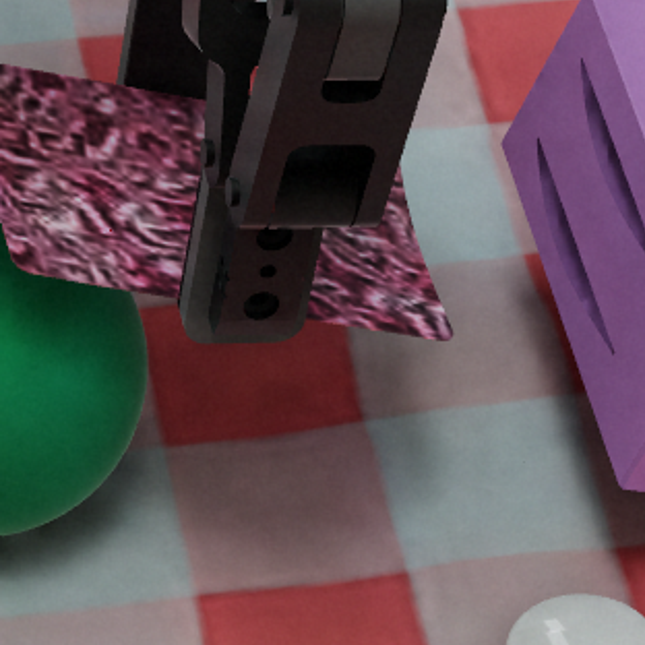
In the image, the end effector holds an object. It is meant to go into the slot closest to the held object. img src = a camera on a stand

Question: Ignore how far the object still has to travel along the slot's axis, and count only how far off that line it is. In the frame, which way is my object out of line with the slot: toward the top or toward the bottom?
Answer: bottom
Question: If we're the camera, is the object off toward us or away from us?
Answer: away from us
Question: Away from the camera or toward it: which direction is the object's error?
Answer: Away from the camera.
